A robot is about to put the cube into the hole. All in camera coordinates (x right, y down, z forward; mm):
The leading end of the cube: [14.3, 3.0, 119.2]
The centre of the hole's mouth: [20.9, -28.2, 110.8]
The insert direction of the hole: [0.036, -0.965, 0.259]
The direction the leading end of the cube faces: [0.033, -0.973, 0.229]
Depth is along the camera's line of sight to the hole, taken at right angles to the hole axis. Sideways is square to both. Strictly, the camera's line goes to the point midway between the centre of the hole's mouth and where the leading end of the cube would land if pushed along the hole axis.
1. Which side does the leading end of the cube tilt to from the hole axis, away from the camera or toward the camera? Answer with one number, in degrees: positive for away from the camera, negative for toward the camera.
-2
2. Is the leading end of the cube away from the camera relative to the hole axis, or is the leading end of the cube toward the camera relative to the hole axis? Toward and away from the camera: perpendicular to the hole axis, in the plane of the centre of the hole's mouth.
away
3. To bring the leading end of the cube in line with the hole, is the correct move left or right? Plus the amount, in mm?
right, 7.9 mm
